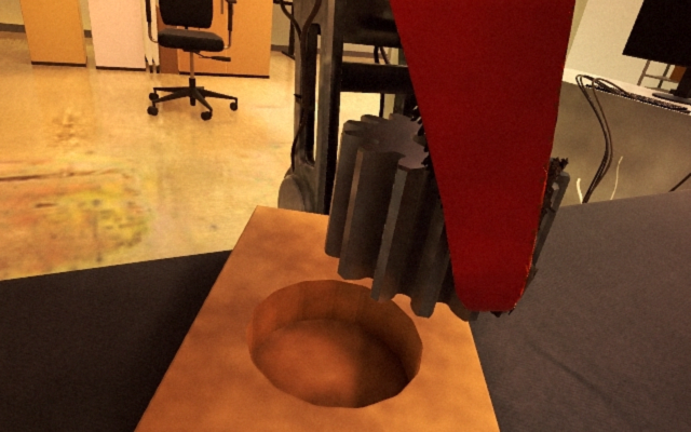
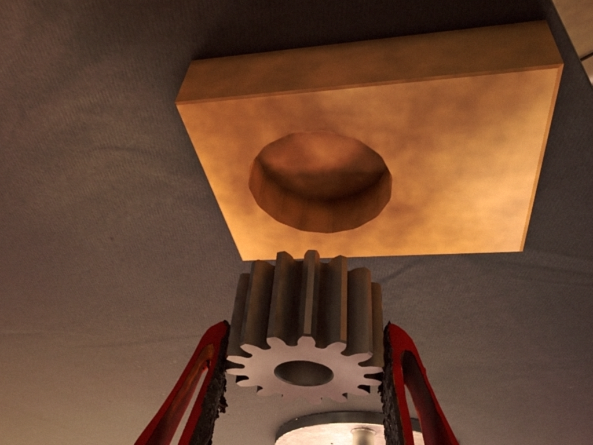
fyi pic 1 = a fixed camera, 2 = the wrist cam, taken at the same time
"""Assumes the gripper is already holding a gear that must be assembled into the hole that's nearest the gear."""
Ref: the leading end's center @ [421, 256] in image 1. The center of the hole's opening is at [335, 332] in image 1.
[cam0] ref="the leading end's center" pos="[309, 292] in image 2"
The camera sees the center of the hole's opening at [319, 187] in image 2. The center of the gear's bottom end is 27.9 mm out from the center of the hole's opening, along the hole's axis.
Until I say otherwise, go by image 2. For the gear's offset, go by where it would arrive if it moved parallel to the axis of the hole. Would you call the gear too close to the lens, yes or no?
No
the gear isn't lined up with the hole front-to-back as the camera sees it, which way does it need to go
forward, toward the camera
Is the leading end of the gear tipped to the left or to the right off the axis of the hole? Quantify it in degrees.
left, 2°
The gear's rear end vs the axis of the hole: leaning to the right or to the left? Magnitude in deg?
right, 2°
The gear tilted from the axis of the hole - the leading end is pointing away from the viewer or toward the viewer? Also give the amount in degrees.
0°
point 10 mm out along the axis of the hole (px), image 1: [340, 301]
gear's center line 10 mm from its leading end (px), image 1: [432, 215]
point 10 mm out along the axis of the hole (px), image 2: [317, 211]
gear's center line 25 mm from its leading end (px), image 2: [303, 372]
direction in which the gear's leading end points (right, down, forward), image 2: [0.07, -0.76, 0.64]
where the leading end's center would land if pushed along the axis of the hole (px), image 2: [316, 220]
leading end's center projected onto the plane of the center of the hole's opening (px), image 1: [397, 351]
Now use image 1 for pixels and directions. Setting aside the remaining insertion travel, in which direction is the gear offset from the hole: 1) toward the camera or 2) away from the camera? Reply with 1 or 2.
1
